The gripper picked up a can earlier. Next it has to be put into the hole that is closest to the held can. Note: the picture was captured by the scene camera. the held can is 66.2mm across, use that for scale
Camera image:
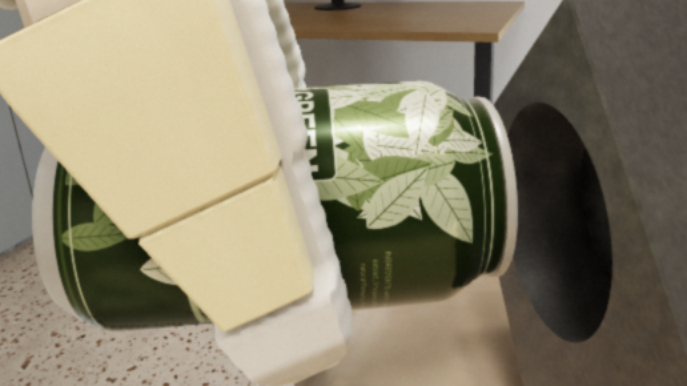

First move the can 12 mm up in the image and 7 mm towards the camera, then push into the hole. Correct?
No. That move goes the wrong way. Swing the can's rear end 2.2° down in the image and 2.6° towards the camera, pivoting on its leading end. Move the can 12 mm down in the image and 7 mm towards the camera. Then guide it straight in.
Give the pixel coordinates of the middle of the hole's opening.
(546, 219)
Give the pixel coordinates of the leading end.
(487, 185)
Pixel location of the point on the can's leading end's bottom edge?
(497, 276)
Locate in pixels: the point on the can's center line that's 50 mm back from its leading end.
(324, 197)
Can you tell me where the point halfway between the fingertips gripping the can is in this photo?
(322, 258)
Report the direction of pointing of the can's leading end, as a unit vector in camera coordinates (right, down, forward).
[0.99, -0.06, 0.08]
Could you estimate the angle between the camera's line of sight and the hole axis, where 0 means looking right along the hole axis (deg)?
66.2°
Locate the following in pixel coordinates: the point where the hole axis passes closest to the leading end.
(501, 224)
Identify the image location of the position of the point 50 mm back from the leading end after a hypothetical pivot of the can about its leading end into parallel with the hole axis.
(325, 203)
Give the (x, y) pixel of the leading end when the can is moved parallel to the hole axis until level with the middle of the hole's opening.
(530, 180)
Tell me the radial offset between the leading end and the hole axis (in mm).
14 mm
